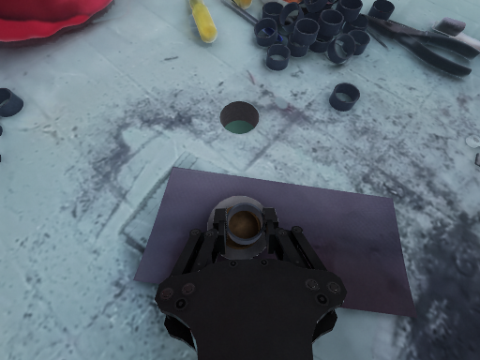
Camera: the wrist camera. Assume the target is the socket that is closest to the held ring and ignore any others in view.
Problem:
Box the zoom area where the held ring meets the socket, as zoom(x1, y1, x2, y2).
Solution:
zoom(190, 180, 290, 280)
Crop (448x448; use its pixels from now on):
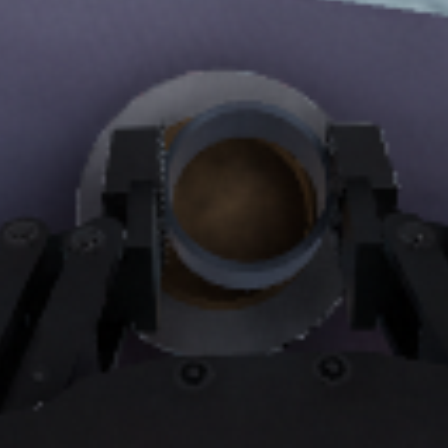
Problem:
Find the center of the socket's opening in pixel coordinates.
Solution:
(221, 207)
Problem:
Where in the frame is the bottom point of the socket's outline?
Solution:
(221, 300)
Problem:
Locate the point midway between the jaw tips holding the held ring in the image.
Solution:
(245, 150)
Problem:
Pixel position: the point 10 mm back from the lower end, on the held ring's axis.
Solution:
(246, 190)
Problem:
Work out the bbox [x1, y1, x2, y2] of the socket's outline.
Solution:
[132, 120, 311, 300]
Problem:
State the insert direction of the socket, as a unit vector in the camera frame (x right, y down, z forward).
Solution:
[-0.01, 0.36, 0.93]
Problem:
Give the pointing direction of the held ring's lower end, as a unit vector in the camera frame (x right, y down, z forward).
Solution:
[-0.01, 0.46, 0.89]
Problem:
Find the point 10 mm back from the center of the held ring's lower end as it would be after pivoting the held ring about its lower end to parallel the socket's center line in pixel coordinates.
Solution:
(246, 196)
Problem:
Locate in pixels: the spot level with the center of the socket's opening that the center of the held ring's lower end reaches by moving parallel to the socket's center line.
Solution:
(244, 209)
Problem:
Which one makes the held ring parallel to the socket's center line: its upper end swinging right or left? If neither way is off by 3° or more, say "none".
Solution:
none
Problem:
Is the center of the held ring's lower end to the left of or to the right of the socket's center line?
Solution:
right
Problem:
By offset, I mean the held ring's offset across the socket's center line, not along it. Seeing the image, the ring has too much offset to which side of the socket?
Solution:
The right
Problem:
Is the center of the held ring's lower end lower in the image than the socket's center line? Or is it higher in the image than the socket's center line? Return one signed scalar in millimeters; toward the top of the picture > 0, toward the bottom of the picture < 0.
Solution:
0
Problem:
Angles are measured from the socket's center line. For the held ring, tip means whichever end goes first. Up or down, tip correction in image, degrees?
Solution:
Up 6°
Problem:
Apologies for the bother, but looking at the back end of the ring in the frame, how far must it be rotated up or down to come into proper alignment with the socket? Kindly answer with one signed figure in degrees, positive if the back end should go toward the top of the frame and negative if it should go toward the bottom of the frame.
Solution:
-6°
